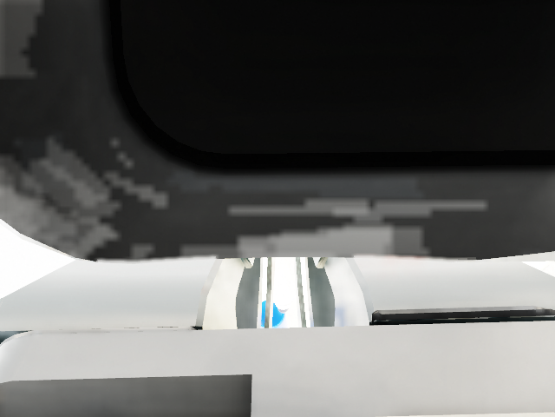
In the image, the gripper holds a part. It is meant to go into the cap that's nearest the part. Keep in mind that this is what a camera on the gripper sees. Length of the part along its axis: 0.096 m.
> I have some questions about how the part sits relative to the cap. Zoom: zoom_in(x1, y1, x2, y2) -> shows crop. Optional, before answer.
zoom_in(230, 270, 330, 370)
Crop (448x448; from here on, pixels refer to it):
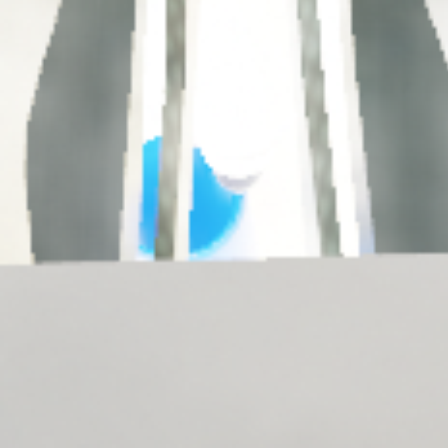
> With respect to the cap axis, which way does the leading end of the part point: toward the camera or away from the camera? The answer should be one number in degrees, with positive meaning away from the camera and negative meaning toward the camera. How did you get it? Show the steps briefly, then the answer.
If it were straight, the part would be seen about 22° from end-on
It's seen about 23° from end-on
Its top leans 23 - 22 = 1° away from the camera, so its leading end points toward the camera
=> -1
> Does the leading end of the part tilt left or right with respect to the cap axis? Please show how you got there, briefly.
Leading end at (238, 183)
20 mm back along its center line: (235, 63)
If it were straight, that would be at (219, 69)
The difference has a component of 17.2 px right
At about 14.88 px/mm, that's 17.2 / 14.88 = 1.2 mm
Its top leans asin(1.2 / 20) = 3° that way, so its leading end points left
=> Left
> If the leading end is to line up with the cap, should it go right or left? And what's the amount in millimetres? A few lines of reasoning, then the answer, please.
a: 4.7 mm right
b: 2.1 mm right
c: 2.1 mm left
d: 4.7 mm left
Leading end at (238, 183), cap at (176, 195)
Gap along the axis ≈ 2.0 mm
Pushed straight in, it lands at (240, 193)
Its miss has a component of 63.5 px right
Scale that way ≈ 13.44 px/mm
Offset = 63.5 / 13.44 = 4.7 mm
=> d
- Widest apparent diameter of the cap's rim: 120 px
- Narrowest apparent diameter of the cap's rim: 112 px
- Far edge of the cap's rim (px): (165, 140)
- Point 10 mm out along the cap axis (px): (164, 142)
